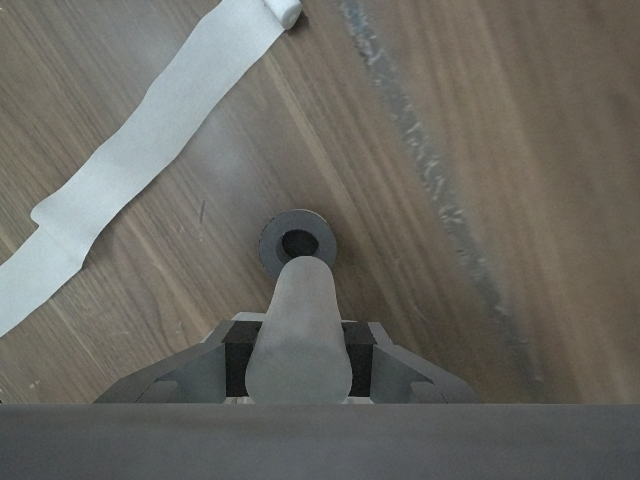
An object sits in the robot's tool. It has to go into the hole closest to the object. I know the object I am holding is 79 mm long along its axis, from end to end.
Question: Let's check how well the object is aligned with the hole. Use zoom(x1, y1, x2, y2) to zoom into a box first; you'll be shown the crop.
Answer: zoom(160, 160, 440, 440)
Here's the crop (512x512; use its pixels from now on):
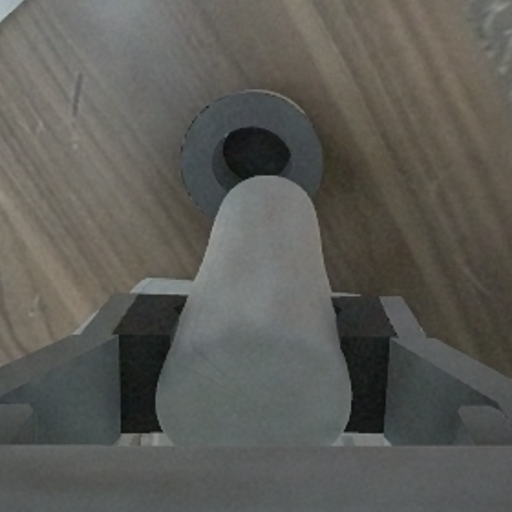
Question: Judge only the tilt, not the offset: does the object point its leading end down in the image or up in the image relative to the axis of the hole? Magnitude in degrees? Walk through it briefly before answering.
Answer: Leading end at [267, 215]
50 mm back along its center line: [261, 301]
If it were straight, that would be at [259, 284]
The difference has a component of 17.8 px down in the image
At about 4.28 px/mm, that's 17.8 / 4.28 = 4.2 mm
Its back end leans asin(4.2 / 50) = 5° that way, so its leading end points up in the image
Answer: Up, 5°
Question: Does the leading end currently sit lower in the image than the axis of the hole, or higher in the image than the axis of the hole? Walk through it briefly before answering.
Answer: Leading end at [267, 215], hole at [251, 163]
Gap along the axis ≈ 33.7 mm
Pushed straight in, it lands at [270, 190]
Its miss has a component of 27.1 px down in the image
Scale that way ≈ 2.4 px/mm
Offset = 27.1 / 2.4 = 11.3 mm
Answer: Lower
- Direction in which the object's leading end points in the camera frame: [-0.03, -0.23, 0.97]
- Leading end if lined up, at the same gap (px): [244, 182]
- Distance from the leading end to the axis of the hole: 13.6 mm
